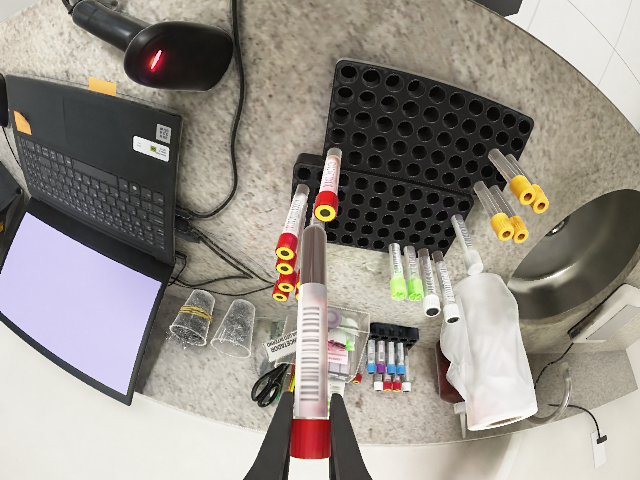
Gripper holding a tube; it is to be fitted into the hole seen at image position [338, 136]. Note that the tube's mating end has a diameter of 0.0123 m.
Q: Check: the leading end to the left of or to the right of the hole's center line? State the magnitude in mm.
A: left, 5 mm
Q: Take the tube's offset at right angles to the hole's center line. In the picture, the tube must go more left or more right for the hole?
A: More right
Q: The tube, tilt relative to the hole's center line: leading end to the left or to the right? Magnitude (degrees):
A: left, 7.1°
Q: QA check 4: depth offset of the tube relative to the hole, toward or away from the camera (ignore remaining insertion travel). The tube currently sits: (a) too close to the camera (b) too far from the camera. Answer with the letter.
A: b
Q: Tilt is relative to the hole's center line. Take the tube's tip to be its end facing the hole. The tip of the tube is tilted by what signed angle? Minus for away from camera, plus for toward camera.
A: +9.7°
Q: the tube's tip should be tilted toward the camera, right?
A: no
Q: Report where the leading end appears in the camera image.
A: (314, 227)
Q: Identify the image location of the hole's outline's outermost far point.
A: (336, 143)
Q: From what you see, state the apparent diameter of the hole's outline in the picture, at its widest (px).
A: 16 px
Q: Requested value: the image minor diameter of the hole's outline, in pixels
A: 14 px
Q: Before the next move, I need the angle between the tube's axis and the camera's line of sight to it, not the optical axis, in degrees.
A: 51.1°
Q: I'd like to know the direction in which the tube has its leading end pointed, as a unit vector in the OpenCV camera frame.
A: [0.01, -0.81, 0.59]
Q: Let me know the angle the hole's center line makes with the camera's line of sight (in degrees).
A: 21.9°
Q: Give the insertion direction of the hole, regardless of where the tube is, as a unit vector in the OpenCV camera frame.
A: [0.11, -0.68, 0.72]
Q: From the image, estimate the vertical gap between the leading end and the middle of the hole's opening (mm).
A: 114 mm
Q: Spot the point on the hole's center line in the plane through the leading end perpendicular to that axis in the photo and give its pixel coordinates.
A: (325, 221)
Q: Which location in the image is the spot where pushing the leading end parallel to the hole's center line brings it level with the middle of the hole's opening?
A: (331, 140)
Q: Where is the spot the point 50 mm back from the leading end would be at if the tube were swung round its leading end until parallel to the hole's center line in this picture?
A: (298, 309)
